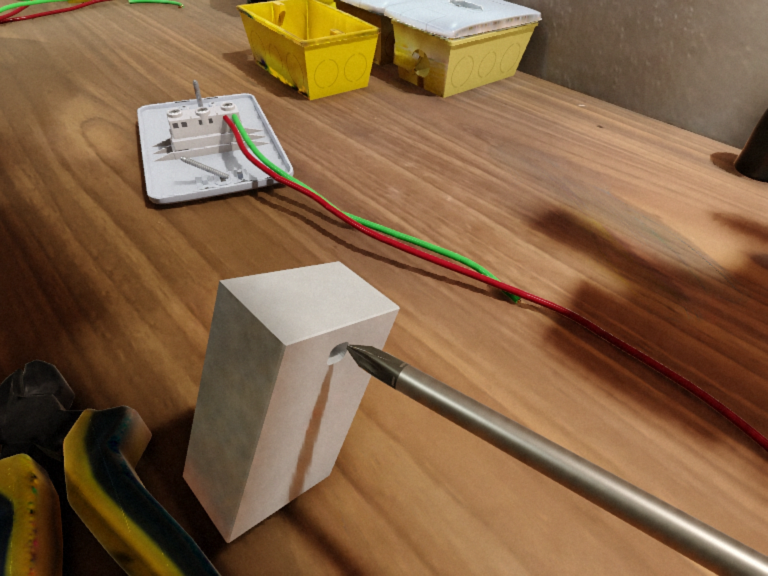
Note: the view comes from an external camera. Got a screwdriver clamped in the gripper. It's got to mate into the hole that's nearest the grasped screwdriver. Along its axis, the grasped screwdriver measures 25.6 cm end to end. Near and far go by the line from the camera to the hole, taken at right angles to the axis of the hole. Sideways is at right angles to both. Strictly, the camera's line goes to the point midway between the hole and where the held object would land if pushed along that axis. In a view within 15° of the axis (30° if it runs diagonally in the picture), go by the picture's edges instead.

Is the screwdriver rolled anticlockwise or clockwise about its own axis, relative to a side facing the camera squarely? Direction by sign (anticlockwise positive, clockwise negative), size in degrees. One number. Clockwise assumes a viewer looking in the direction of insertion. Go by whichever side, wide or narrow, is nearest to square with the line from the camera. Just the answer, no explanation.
33
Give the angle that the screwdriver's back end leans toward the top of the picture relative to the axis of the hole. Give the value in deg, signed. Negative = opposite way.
11
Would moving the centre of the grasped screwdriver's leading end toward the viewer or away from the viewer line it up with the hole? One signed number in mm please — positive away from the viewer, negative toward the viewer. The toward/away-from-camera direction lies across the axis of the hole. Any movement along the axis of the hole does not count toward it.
5
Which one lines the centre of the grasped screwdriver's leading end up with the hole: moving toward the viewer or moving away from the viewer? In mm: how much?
away, 5 mm
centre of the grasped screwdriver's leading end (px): (347, 346)
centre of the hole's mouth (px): (338, 353)
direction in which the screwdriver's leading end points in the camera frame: [-0.81, -0.37, 0.46]
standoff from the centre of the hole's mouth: 3 mm
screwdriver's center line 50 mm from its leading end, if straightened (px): (544, 520)
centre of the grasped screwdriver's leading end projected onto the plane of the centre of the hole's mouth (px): (339, 338)
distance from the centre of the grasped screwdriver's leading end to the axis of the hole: 5 mm
